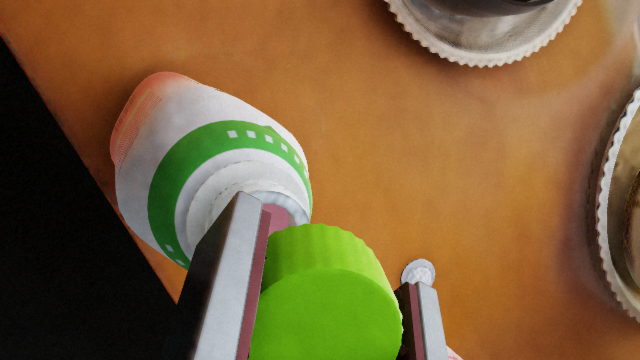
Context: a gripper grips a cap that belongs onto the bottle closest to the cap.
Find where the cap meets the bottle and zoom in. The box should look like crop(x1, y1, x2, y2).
crop(110, 70, 400, 360)
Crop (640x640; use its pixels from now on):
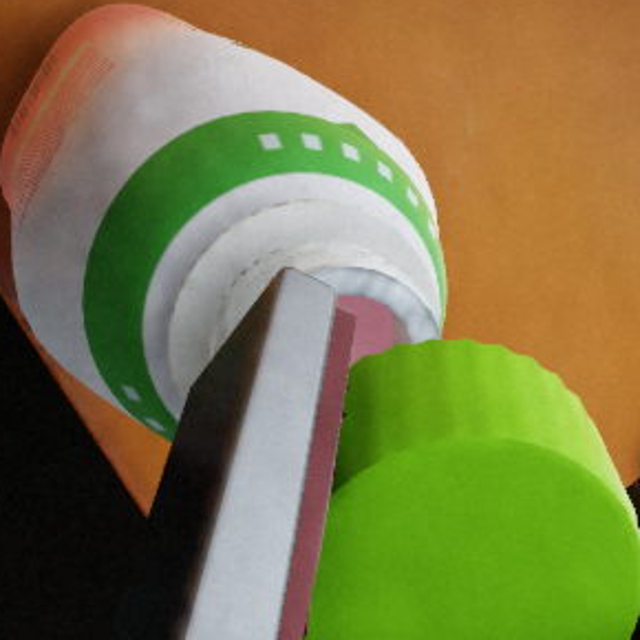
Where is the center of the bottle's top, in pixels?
[340, 373]
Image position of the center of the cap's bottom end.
[436, 496]
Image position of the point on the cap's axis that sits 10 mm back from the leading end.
[452, 558]
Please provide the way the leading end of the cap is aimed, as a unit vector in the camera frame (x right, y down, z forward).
[-0.16, -0.35, 0.92]
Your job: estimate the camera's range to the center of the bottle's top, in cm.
15.0 cm
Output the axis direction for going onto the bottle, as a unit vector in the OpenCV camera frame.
[-0.35, -0.22, 0.91]
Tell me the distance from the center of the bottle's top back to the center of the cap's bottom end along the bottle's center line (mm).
33
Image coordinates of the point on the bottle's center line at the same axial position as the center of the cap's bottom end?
[437, 487]
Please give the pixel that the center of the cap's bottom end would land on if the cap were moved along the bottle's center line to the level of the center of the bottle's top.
[340, 380]
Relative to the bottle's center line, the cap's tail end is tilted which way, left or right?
Left
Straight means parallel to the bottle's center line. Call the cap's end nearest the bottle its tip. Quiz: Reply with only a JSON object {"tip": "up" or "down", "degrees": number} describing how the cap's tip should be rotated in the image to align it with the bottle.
{"tip": "down", "degrees": 7}
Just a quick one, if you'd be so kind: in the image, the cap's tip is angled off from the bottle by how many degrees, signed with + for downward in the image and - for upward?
-7°
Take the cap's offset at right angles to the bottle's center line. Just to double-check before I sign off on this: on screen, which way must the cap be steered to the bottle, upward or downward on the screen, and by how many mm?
Upward, 1 mm
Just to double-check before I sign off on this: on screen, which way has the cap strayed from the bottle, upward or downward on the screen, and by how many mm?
Downward, 1 mm
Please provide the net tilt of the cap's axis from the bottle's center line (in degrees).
13
